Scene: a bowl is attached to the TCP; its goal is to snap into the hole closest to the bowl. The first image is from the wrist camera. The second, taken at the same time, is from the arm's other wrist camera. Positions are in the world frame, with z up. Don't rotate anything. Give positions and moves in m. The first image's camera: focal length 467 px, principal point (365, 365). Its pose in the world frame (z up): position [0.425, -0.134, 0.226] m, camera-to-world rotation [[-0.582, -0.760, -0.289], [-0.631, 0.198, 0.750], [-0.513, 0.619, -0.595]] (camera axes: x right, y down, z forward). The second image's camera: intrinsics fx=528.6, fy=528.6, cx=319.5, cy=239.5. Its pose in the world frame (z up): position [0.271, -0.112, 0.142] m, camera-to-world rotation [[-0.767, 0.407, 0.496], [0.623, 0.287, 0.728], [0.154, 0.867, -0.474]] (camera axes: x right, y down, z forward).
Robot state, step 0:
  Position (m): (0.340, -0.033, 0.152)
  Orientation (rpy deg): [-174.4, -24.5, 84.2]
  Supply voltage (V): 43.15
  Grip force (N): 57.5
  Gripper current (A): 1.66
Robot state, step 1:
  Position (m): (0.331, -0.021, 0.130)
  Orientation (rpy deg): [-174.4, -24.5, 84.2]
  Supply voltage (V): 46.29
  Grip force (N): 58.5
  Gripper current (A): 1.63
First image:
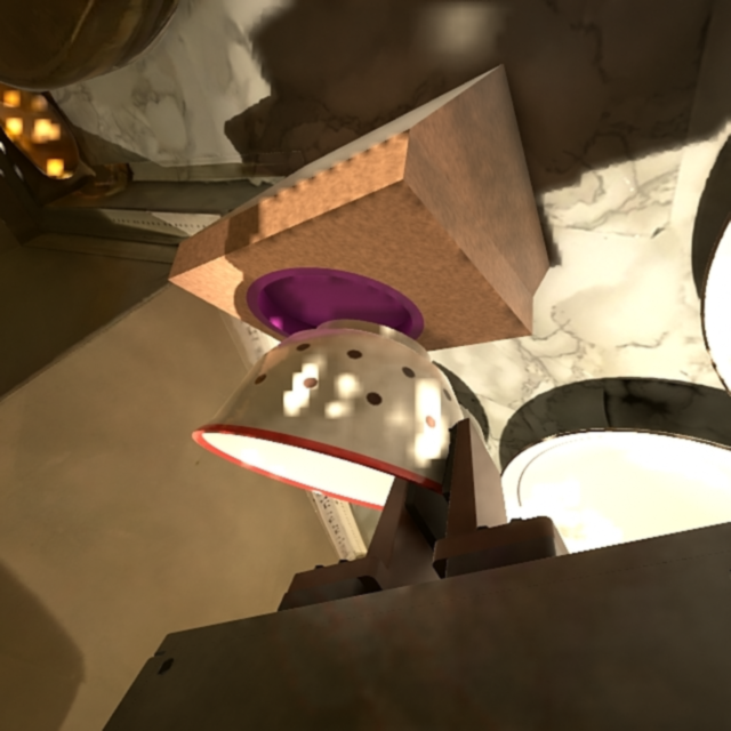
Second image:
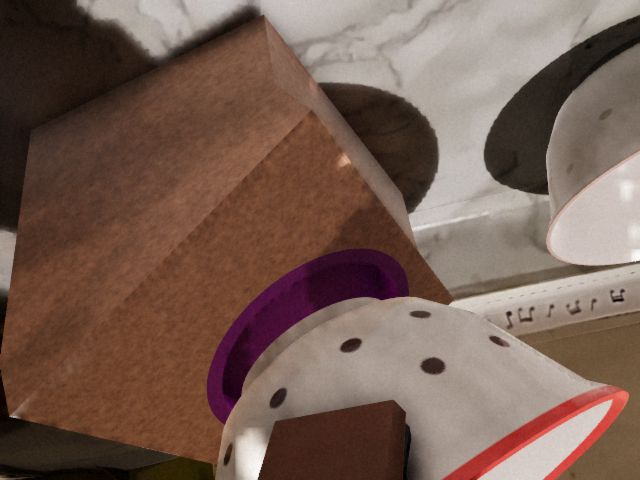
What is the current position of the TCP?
(0.331, -0.021, 0.130)

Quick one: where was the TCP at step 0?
(0.340, -0.033, 0.152)

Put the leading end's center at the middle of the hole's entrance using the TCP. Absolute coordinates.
(0.349, 0.002, 0.117)
